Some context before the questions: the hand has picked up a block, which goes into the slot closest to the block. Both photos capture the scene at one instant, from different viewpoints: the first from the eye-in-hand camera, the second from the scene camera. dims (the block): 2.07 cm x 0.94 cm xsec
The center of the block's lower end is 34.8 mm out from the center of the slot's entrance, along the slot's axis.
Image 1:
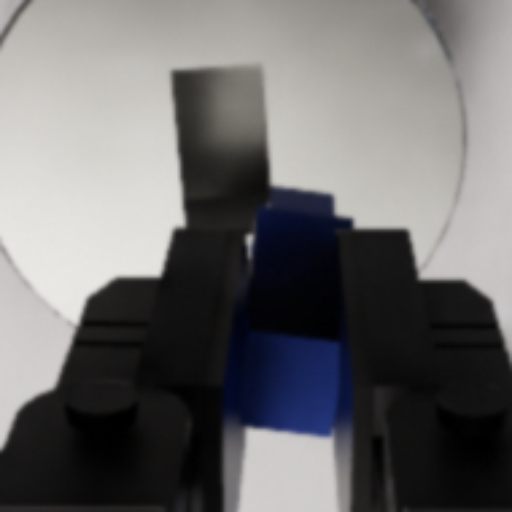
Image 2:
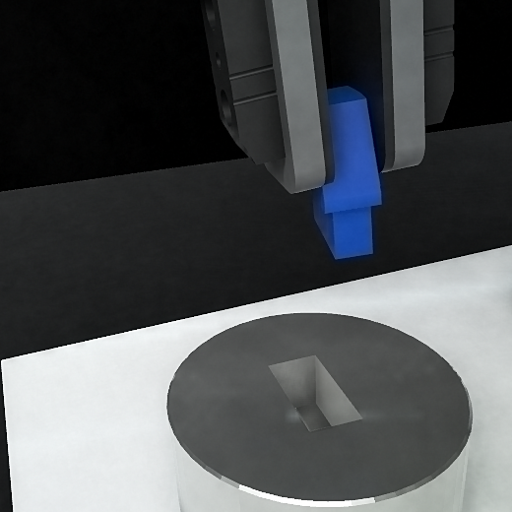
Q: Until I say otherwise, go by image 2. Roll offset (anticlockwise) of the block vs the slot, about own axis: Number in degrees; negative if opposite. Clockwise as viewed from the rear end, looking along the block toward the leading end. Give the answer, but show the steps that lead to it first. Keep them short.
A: Across its leading end, its midline runs from [324, 237] to [359, 231]
Matched to the slot, that would run from [325, 239] to [358, 230]
So it's rolled about 12° clockwise
Answer: -12
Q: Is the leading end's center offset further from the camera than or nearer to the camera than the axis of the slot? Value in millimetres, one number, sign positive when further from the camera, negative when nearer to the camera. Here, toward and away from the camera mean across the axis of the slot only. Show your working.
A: Image 2: leading end at [341, 234], slot at [312, 390]
Image 1: leading end at [289, 270], slot at [223, 153]
Let g be the gap along the axis, d the offset away from image 2's camera, and s the offset to the right in image 2
s ≈ 5.5 mm
In image 2 it looks 28.4 mm out along the axis: 0.78 g + 0.63 d - 0.01 s = 28.4
In image 1 it looks 12.6 mm out along the axis: 0.35 g - 0.85 d + 0.38 s = 12.6
Solving: g = 34.9 mm, d = 2.0 mm
Answer: 2.0
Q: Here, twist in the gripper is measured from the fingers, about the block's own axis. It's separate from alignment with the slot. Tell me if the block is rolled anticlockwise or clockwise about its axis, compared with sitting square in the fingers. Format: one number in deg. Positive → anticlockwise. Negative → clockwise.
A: -8
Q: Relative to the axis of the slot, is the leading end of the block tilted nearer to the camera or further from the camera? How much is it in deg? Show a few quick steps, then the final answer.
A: If it were straight, the block would be seen about 63° from end-on
It's seen about 64° from end-on
Its rear end leans 64 - 63 = 1° further from the camera, so its leading end points nearer to the camera
Answer: Nearer, 1°
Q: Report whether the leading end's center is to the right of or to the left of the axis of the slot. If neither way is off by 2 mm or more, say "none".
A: Right
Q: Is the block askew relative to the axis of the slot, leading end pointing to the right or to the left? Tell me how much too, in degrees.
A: Right, 4°
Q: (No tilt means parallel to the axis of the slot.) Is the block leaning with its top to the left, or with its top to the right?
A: Top to the left
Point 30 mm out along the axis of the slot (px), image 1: [231, 253]
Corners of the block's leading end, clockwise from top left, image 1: [271, 185], [333, 194], [307, 352], [246, 344]
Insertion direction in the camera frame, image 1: [-0.10, -0.36, 0.93]
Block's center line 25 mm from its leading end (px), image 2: [332, 102]
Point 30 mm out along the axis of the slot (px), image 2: [311, 263]
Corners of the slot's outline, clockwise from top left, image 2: [267, 365], [315, 354], [363, 418], [309, 431]
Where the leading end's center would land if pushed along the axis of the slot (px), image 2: [340, 385]
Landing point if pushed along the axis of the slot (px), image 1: [271, 152]
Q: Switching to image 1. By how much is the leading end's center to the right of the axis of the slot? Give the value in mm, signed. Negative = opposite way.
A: 5.9
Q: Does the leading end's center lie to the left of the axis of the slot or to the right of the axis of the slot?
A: Right
